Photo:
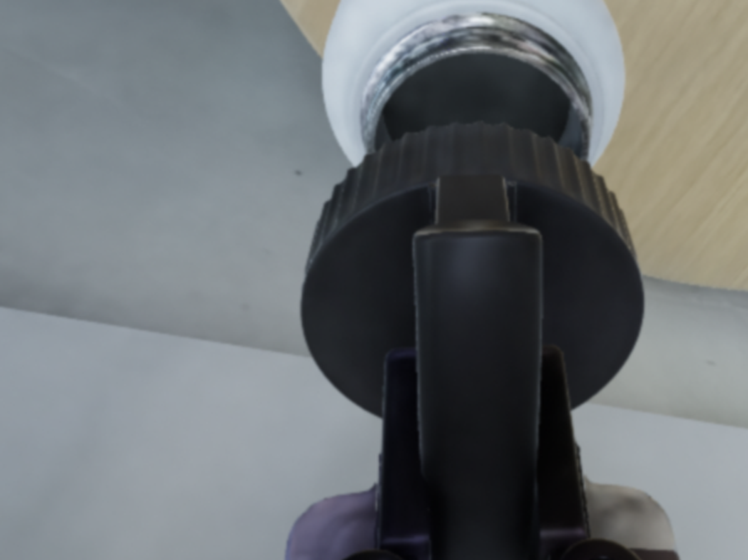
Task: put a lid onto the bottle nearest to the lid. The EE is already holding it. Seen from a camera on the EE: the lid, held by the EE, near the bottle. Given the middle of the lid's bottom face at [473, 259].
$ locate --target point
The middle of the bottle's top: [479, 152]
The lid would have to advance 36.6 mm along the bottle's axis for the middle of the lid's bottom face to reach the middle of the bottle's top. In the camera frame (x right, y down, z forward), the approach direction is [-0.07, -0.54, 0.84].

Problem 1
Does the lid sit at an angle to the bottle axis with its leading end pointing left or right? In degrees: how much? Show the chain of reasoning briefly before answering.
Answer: Leading end at [473, 259]
50 mm back along its center line: [479, 447]
If it were straight, that would be at [480, 447]
The difference has a component of 1.5 px left
At about 6.12 px/mm, that's 1.5 / 6.12 = 0.2 mm
Its rear end leans asin(0.2 / 50) = 0° that way
Answer: 0°
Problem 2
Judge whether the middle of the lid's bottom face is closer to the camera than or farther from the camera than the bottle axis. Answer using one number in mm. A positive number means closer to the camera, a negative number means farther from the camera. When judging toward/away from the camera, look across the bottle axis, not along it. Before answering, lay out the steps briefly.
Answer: Leading end at [473, 259], bottle at [479, 152]
Gap along the axis ≈ 36.6 mm
Pushed straight on, it lands at [469, 174]
Its miss has a component of 21.4 px farther from the camera
Scale that way ≈ 3.33 px/mm
Offset = 21.4 / 3.33 = 6.4 mm
Answer: -6.4
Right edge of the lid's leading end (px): [628, 251]
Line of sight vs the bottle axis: 29°
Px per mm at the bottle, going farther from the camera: 3.4
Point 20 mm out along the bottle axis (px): [482, 194]
